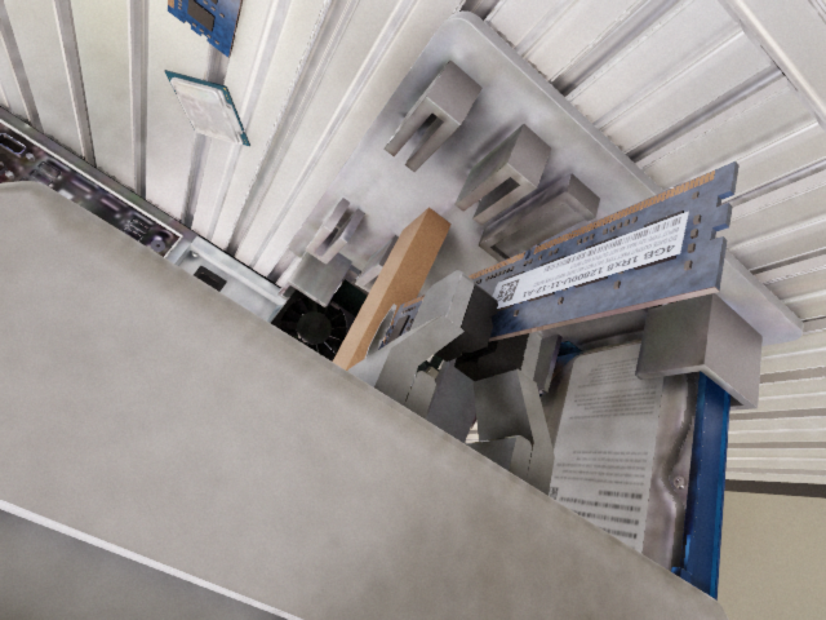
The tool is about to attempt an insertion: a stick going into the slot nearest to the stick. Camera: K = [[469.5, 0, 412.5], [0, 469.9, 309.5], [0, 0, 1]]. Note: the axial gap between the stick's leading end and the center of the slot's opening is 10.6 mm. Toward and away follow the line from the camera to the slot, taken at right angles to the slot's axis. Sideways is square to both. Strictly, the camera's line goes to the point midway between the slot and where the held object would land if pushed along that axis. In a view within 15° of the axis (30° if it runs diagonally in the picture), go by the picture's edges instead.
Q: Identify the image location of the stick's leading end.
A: [387, 334]

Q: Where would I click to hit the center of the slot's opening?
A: [379, 336]

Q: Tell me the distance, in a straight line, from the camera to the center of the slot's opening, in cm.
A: 20.6 cm

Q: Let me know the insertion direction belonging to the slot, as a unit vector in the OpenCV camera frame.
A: [-0.48, 0.26, 0.84]

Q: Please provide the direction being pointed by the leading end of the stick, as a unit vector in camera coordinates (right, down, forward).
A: [-0.50, 0.19, 0.85]

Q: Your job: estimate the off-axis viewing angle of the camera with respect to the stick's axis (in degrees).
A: 28.1°

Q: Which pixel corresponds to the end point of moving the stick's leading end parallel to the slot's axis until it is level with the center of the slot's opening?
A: [376, 340]

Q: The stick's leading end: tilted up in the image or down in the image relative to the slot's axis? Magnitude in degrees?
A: Up, 3.7°

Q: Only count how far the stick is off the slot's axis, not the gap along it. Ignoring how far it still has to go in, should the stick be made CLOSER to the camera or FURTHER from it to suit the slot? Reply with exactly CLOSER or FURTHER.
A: FURTHER
